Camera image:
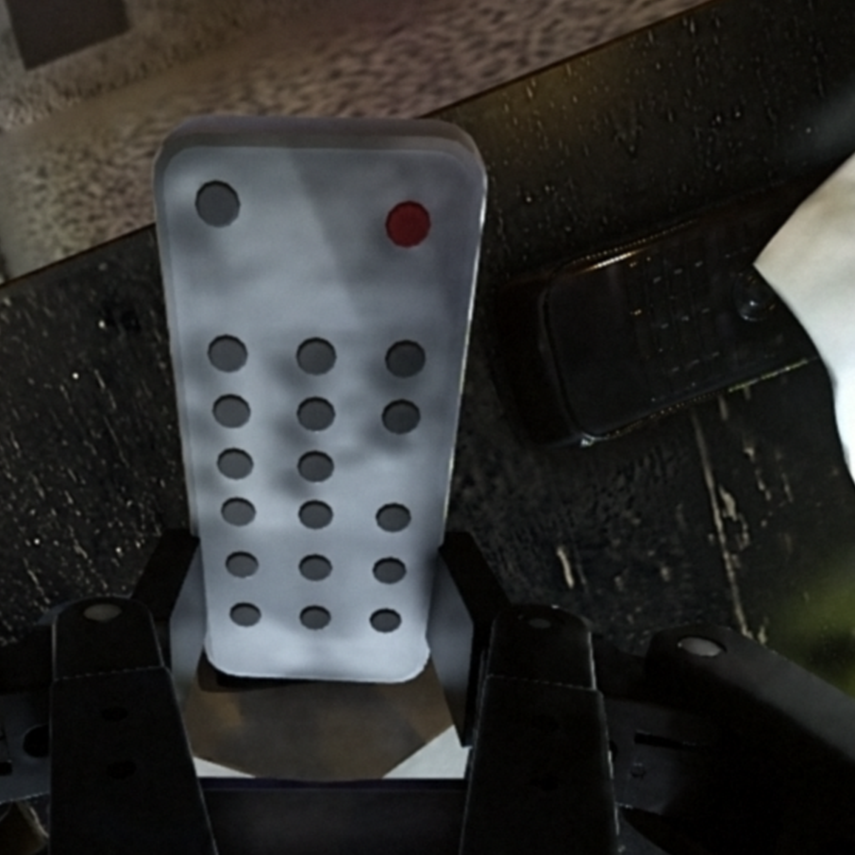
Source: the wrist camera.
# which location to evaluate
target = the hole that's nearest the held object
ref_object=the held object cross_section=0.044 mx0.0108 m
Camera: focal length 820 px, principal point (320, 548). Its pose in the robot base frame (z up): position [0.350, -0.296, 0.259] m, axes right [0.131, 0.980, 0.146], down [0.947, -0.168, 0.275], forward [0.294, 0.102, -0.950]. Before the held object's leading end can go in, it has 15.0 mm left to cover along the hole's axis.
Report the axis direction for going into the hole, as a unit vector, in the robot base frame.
[0.91, -0.06, -0.40]
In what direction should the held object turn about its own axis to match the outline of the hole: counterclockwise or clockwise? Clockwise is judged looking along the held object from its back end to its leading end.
Counterclockwise
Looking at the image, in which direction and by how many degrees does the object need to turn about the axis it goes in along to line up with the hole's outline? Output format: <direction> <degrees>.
counterclockwise 13
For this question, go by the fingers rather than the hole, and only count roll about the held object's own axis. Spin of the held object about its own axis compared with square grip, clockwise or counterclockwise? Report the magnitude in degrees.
4 deg clockwise
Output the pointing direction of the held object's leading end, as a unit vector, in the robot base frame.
[0.92, -0.07, -0.37]
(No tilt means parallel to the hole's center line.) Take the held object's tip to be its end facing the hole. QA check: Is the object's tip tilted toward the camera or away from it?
The tip is tilted 2° toward the camera.
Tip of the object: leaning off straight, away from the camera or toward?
Toward
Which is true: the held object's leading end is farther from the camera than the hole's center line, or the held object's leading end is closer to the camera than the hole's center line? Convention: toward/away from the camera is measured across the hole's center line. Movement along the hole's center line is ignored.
Closer
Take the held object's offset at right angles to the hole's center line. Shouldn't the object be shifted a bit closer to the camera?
No
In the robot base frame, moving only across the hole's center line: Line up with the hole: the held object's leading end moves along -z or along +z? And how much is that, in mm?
14 mm -z
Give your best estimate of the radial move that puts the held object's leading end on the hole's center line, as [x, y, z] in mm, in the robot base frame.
[-5.9, 1.9, -13.8]
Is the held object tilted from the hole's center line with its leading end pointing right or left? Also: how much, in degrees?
0 deg
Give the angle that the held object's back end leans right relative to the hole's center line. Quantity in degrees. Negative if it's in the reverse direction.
0
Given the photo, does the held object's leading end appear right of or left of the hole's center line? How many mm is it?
1 mm right
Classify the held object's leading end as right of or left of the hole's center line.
Right
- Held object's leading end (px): (316, 665)
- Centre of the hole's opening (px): (312, 659)
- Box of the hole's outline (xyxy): [214, 631, 408, 687]
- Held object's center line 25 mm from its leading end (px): (317, 570)
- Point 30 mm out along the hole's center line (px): (312, 561)
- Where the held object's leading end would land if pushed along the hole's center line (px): (316, 712)
